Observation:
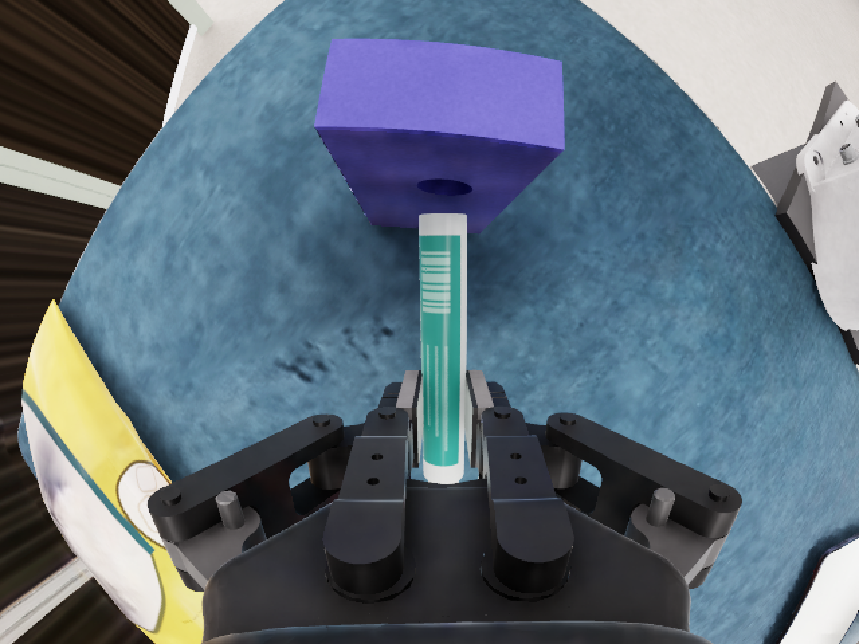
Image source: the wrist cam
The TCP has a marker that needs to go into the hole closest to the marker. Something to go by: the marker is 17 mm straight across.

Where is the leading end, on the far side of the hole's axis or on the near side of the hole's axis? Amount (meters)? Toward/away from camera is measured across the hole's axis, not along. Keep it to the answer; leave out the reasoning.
Far side, 0.0115 m
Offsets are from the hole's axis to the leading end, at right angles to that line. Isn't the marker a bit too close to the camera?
No
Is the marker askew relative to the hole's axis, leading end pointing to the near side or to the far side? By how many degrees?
Near side, 9°
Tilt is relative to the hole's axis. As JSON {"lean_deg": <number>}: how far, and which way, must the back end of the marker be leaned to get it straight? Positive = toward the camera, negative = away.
{"lean_deg": 9}
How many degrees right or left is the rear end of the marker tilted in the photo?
5° right.
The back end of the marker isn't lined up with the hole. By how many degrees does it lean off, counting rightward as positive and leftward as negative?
+5°
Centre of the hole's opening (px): [444, 187]
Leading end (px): [442, 214]
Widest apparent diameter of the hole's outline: 56 px
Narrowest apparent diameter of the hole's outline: 16 px
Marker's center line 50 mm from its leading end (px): [443, 351]
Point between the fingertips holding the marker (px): [443, 400]
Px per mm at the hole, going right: 3.0
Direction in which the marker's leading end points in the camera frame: [-0.01, -0.98, -0.21]
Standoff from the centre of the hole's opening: 0.0067 m
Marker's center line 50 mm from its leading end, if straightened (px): [431, 355]
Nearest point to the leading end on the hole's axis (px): [443, 207]
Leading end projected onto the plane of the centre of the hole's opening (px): [444, 196]
